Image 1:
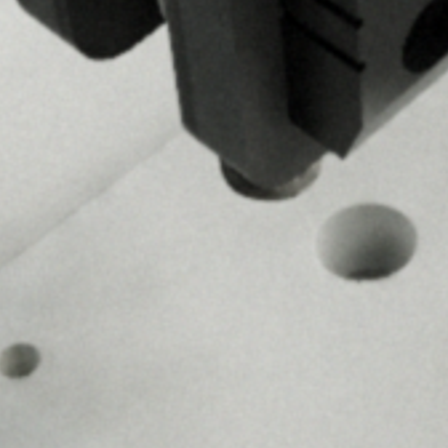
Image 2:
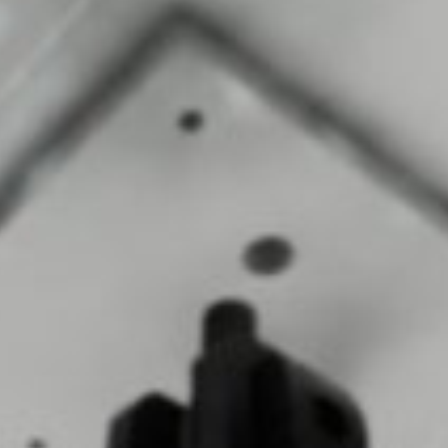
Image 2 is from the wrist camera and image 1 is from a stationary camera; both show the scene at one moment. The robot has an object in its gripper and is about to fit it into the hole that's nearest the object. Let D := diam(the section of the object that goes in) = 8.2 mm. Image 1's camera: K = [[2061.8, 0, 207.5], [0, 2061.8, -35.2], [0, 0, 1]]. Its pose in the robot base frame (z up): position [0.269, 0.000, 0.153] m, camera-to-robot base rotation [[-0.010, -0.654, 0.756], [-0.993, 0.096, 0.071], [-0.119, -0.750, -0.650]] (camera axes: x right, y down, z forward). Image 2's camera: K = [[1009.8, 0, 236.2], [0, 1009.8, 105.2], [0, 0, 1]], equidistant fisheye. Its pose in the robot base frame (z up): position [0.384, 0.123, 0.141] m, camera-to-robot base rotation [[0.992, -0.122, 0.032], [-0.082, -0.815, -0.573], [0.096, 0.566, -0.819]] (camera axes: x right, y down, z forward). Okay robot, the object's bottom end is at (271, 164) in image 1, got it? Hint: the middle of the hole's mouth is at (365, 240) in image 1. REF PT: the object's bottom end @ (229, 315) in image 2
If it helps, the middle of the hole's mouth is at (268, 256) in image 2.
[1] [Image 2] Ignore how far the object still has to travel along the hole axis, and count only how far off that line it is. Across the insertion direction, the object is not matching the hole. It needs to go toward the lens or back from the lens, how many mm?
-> Back from the lens, 6.9 mm.
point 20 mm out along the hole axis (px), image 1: (348, 79)
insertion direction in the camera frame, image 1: [0.12, 0.75, 0.65]
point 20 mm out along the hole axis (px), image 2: (283, 342)
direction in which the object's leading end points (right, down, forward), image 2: [0.00, -0.58, 0.81]
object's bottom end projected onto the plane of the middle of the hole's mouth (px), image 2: (219, 234)
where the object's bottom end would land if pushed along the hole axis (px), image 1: (293, 316)

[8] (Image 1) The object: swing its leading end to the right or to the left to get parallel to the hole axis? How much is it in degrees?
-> 0°
